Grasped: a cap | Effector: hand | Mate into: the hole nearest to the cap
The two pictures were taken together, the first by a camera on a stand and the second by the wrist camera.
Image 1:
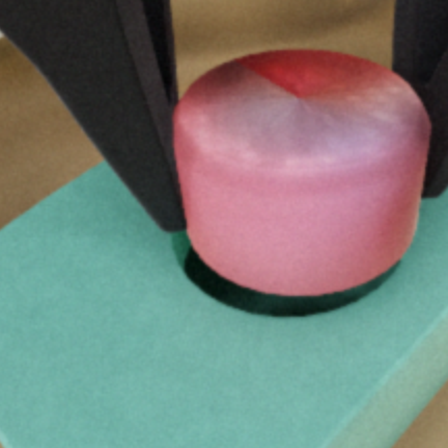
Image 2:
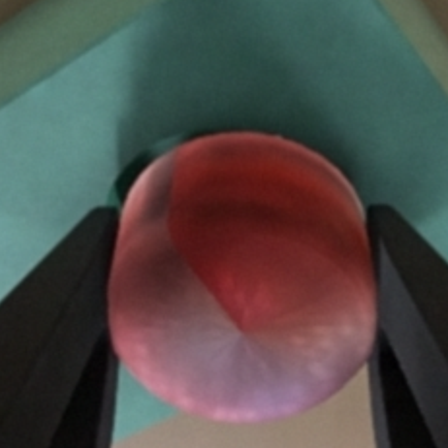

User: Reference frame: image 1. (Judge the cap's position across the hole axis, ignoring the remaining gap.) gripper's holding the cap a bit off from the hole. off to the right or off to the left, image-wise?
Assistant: to the right
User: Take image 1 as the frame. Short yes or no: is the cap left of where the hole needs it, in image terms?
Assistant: No
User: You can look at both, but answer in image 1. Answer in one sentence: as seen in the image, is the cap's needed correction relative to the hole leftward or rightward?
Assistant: Its needed correction is leftward.
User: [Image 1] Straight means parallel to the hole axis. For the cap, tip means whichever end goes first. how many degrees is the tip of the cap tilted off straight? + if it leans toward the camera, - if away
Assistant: +4°
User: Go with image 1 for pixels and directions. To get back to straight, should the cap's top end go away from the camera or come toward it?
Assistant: Toward
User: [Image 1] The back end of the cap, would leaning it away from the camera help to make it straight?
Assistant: No
